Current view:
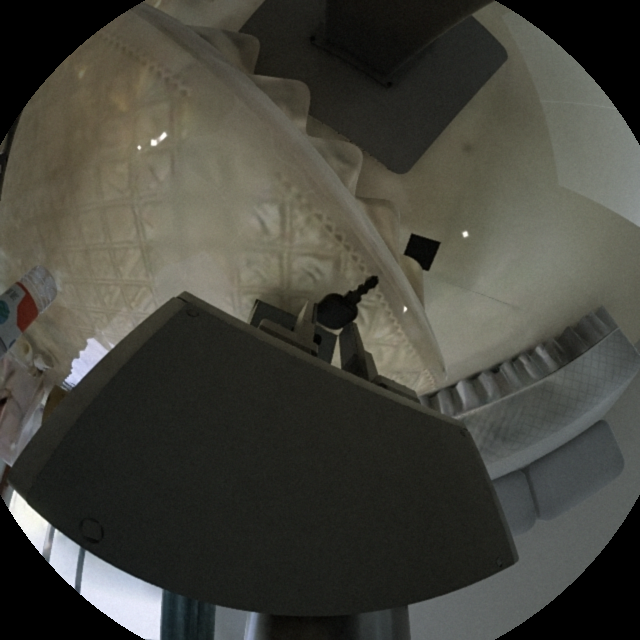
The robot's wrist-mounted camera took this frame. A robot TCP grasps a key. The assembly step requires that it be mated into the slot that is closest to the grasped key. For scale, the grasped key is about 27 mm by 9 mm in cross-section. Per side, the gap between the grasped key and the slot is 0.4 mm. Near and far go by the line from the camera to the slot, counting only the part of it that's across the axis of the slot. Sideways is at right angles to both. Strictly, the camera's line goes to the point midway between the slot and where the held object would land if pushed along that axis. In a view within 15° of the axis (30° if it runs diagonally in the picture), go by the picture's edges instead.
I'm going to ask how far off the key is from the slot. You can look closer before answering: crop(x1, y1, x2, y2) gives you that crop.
crop(240, 250, 390, 400)
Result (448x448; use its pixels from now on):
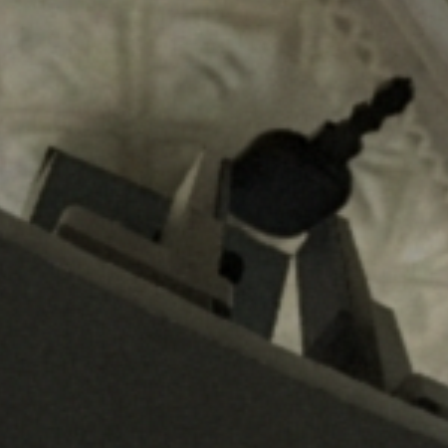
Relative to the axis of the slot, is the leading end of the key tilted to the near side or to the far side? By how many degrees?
Near side, 4 degrees
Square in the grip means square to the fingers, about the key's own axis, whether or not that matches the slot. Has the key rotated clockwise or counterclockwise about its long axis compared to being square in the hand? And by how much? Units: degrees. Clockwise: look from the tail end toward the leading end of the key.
Clockwise, 1 degree
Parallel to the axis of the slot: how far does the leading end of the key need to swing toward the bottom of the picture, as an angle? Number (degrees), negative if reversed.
-4
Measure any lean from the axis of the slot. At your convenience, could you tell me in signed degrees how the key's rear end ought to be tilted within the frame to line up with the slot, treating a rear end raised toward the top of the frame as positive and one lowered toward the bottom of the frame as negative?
-4°
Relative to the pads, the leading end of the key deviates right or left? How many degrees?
Left, 3 degrees
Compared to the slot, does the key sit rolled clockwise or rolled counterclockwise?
Clockwise
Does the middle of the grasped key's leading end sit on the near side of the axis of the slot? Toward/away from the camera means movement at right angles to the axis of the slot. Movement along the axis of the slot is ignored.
No
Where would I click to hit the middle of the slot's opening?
[199, 255]
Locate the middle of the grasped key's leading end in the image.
[246, 214]
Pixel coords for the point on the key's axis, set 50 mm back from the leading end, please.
[358, 125]
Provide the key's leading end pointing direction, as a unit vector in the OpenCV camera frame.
[-0.45, 0.37, 0.81]
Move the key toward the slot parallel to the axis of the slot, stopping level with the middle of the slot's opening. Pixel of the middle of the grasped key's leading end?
[214, 234]
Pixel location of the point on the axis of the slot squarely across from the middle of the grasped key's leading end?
[230, 237]
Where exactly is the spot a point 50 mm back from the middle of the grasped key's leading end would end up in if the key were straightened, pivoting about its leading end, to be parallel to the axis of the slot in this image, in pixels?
[357, 146]
